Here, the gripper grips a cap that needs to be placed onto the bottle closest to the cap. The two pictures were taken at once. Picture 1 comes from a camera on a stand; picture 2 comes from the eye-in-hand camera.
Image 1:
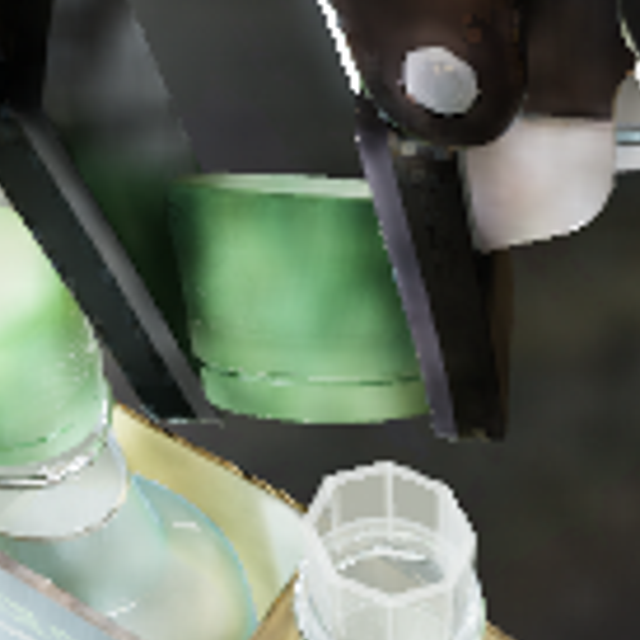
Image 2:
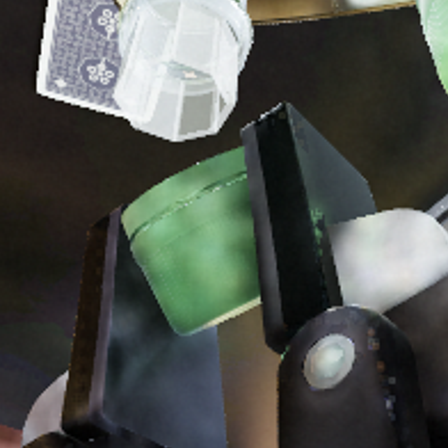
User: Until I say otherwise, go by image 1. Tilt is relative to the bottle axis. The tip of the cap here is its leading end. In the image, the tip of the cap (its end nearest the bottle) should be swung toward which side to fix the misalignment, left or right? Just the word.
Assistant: left

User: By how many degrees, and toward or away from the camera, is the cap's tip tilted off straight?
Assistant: 38 degrees, toward the camera.

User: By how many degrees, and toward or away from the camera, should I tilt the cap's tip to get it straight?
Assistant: 38 degrees, away from the camera.

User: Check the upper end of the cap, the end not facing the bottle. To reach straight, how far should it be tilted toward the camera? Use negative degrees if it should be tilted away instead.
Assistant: 38°

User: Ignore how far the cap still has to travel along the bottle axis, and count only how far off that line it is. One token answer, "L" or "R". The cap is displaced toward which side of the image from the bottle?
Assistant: L

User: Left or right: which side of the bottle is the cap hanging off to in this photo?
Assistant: left

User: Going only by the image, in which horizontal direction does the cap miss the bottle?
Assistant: Leftward

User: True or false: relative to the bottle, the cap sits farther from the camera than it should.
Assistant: True

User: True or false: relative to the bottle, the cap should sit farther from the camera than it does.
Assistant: False

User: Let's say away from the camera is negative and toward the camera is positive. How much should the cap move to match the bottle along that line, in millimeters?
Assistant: +3.1 mm
